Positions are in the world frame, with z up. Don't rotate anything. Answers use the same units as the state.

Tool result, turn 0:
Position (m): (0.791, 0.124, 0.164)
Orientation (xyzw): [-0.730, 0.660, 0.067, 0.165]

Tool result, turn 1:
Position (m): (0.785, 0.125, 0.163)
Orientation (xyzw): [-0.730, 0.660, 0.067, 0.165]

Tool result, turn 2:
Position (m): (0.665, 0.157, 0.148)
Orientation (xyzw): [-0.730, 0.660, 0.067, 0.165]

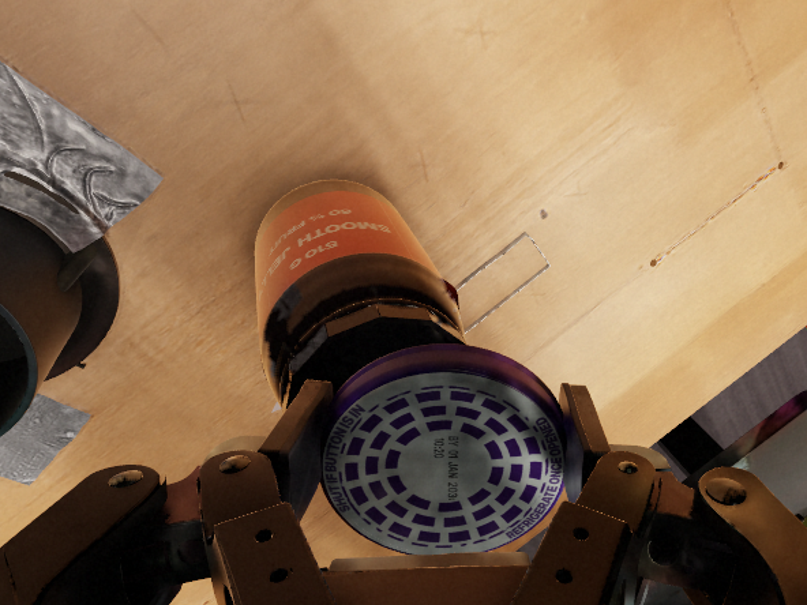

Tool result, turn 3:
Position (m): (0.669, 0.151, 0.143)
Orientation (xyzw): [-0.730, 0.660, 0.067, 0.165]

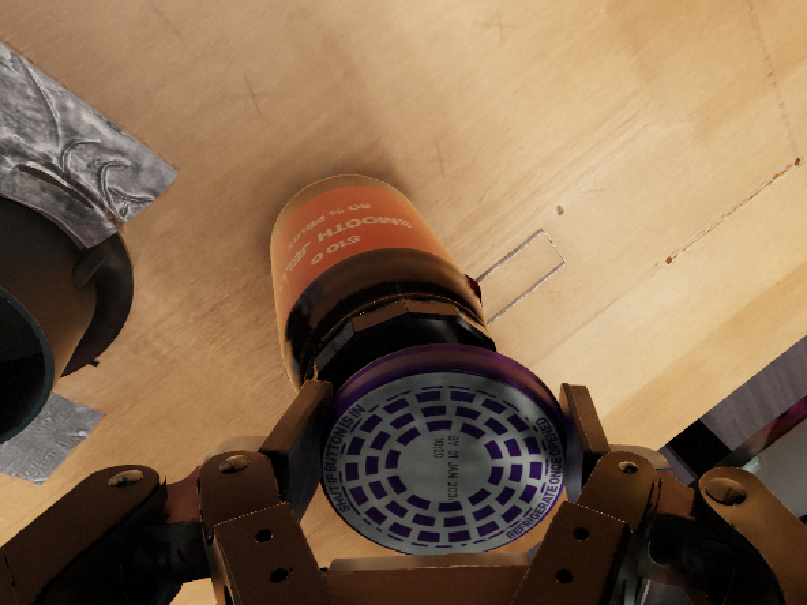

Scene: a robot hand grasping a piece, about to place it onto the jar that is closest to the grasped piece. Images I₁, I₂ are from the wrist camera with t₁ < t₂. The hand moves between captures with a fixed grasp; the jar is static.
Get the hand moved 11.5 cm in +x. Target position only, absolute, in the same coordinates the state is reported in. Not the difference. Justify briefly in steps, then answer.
Now at (0.669, 0.151, 0.143)
Move by (0.115, 0.000, 0.000)
x: 0.669 + 0.115 = 0.784
y: 0.151 + 0.000 = 0.151
z: 0.143 + 0.000 = 0.143
Answer: (0.784, 0.151, 0.143)
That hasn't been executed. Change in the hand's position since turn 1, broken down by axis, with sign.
(-0.116, 0.026, -0.020)
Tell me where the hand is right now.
(0.669, 0.151, 0.143)
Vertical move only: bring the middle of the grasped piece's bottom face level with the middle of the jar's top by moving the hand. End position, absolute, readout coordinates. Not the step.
(0.669, 0.151, 0.119)
